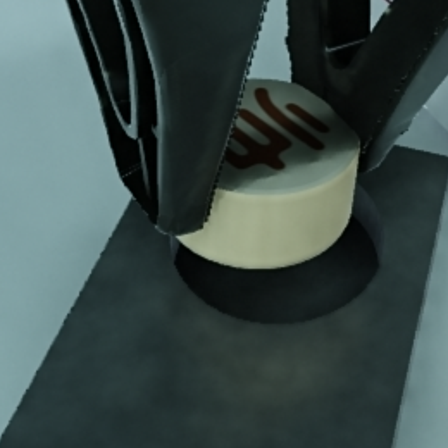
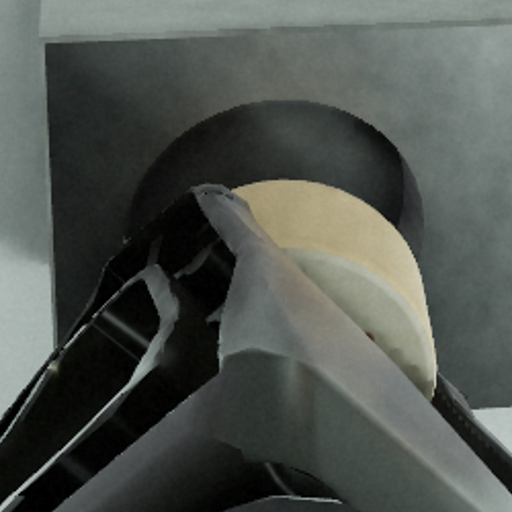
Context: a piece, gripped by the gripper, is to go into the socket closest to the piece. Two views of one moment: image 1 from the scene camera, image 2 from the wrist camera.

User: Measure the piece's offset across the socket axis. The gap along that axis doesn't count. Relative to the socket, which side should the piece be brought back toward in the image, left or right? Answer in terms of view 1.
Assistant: Right
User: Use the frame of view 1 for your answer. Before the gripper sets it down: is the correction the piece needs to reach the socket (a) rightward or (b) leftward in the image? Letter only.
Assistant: a
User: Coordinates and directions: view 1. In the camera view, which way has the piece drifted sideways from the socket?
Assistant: To the left
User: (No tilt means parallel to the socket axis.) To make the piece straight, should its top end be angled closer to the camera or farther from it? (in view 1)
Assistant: It should be angled closer to the camera.
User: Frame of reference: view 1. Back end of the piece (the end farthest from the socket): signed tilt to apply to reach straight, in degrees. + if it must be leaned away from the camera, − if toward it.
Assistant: -9°
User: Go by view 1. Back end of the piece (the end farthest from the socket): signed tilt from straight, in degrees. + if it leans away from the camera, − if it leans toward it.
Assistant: 9°
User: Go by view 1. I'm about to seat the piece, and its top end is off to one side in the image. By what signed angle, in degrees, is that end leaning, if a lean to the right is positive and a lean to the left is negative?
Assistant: 2°
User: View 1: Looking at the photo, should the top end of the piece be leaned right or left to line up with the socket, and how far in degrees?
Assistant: Left, 2°
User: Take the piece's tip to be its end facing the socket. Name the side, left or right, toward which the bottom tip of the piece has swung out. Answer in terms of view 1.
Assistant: left
